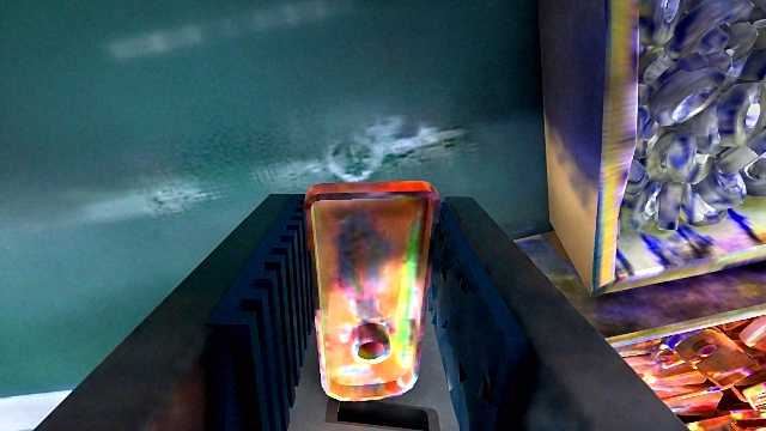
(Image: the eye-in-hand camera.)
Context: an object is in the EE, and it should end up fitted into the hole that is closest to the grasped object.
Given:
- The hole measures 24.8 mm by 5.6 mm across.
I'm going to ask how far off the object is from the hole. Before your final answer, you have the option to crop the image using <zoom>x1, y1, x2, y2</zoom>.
<zoom>170, 41, 560, 431</zoom>
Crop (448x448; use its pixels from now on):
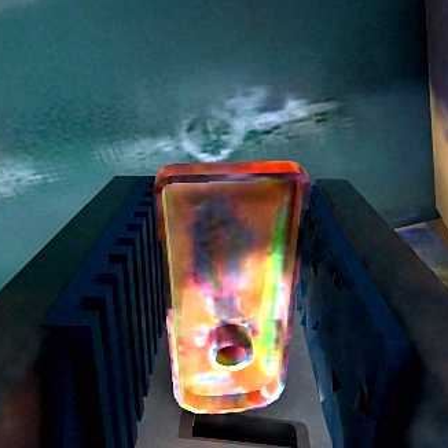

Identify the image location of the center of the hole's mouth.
(245,429)

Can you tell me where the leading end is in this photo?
(229,402)

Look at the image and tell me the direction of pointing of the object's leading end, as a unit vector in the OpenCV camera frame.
[-0.03, 0.84, 0.54]

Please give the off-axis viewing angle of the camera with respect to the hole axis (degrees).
31°

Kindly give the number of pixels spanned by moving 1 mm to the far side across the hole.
4.1

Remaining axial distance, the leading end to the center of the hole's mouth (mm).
5 mm

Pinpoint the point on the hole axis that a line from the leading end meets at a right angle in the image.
(250,417)

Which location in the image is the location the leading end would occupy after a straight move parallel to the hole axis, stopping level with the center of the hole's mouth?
(224,415)

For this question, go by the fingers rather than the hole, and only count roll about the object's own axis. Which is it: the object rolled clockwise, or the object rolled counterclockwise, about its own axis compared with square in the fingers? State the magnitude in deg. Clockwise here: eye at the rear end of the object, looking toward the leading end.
counterclockwise, 5°

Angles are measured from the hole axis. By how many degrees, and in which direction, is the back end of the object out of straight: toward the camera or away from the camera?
3°, toward the camera

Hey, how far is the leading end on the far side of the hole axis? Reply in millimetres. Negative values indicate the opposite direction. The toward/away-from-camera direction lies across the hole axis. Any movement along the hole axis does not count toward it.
1

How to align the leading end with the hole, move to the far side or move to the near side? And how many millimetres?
near side, 1 mm

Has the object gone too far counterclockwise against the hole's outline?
Yes

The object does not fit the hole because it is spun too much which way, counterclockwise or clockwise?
counterclockwise

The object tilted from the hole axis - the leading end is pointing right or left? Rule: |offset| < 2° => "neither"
right

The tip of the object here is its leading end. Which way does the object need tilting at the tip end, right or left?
Left
